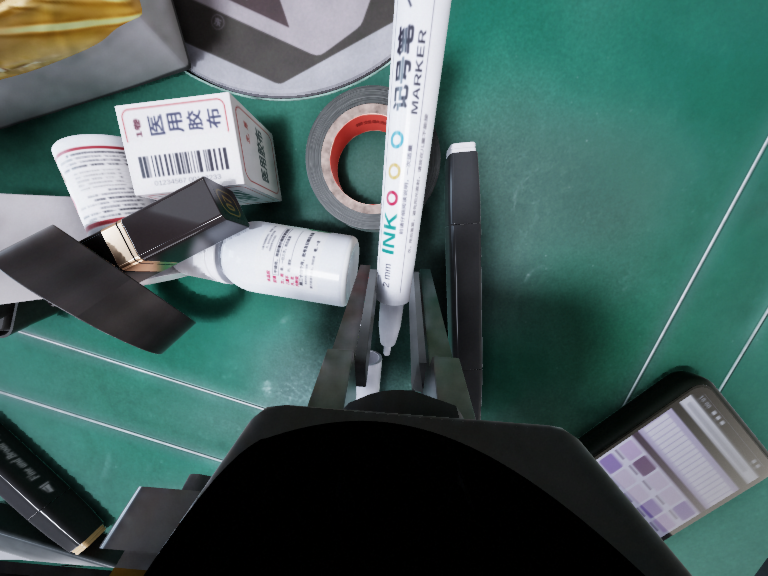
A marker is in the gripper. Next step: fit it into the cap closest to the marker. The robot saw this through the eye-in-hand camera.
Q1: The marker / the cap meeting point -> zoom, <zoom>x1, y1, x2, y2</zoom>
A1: <zoom>300, 290, 450, 440</zoom>
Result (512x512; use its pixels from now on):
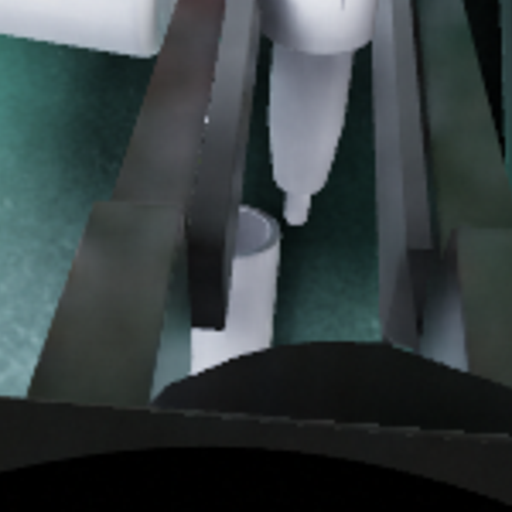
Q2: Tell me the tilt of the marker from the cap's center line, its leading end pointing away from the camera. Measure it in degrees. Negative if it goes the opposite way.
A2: +9
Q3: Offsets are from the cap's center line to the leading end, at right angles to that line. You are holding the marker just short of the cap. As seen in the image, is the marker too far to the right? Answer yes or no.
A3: Yes
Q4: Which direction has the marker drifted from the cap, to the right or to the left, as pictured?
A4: It has drifted to the right.
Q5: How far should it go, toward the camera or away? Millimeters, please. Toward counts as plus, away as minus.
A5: -10 mm
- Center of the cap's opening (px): (234, 229)
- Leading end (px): (295, 222)
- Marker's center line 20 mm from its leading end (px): (307, 106)
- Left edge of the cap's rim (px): (198, 227)
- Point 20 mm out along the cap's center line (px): (240, 114)
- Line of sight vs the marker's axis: 48 degrees
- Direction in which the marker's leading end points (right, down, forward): [-0.07, 0.89, 0.45]
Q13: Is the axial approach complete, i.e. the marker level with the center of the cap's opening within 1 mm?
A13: No
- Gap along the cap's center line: 8 mm
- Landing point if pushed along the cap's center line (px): (291, 272)
